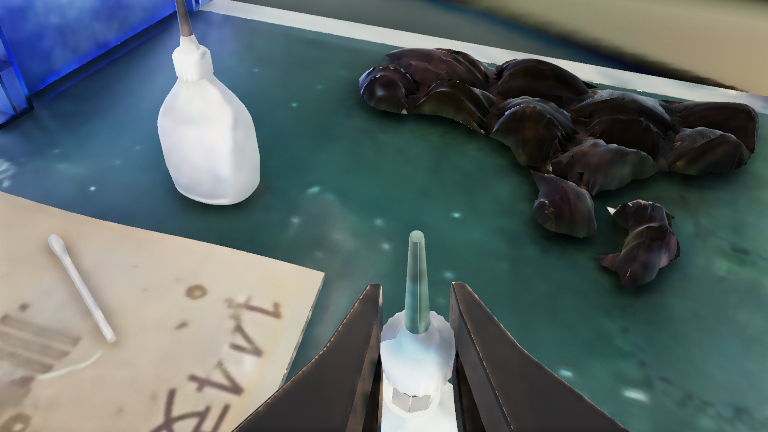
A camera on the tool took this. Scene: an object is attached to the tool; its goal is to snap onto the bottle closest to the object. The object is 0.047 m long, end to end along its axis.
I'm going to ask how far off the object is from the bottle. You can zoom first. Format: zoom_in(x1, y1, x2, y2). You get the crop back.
zoom_in(260, 112, 580, 432)
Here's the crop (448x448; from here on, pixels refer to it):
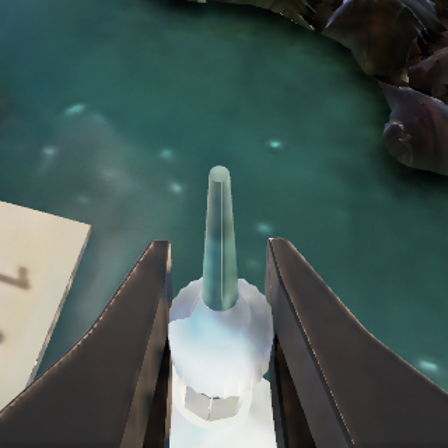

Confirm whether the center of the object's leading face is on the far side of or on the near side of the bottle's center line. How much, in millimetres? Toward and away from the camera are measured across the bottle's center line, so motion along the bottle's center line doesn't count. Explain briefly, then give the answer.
Leading end at (220, 348), bottle at (216, 366)
Gap along the axis ≈ 9.6 mm
Pushed straight on, it lands at (215, 379)
Its miss has a component of 13.1 px to the near side
Scale that way ≈ 5.33 px/mm
Offset = 13.1 / 5.33 = 2.5 mm
So: 2.5 mm to the near side

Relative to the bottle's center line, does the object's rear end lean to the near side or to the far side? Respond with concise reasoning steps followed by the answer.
If it were straight, the object would be seen about 32° from end-on
It's seen about 23° from end-on
Its rear end leans 32 - 23 = 9° to the near side, so its leading end points to the far side
So: Near side

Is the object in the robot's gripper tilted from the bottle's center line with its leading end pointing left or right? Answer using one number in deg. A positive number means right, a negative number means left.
4
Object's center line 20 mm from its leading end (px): (219, 288)
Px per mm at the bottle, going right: 5.9
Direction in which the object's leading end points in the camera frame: [0.05, 0.62, 0.78]
